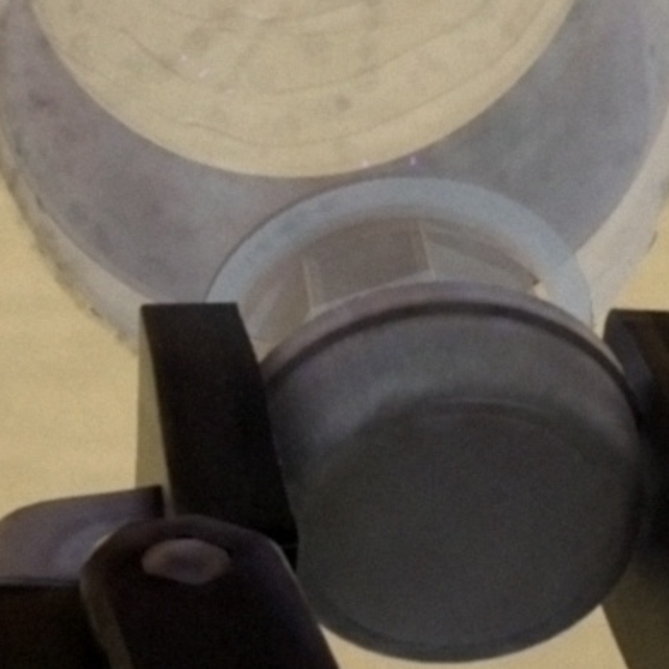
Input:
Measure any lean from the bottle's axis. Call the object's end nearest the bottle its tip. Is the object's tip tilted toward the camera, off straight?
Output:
No.
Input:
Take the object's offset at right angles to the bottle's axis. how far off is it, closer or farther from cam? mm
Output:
closer, 2.2 mm
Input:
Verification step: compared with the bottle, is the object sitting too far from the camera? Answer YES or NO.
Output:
NO
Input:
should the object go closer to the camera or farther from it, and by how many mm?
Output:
farther from the camera, 2.2 mm
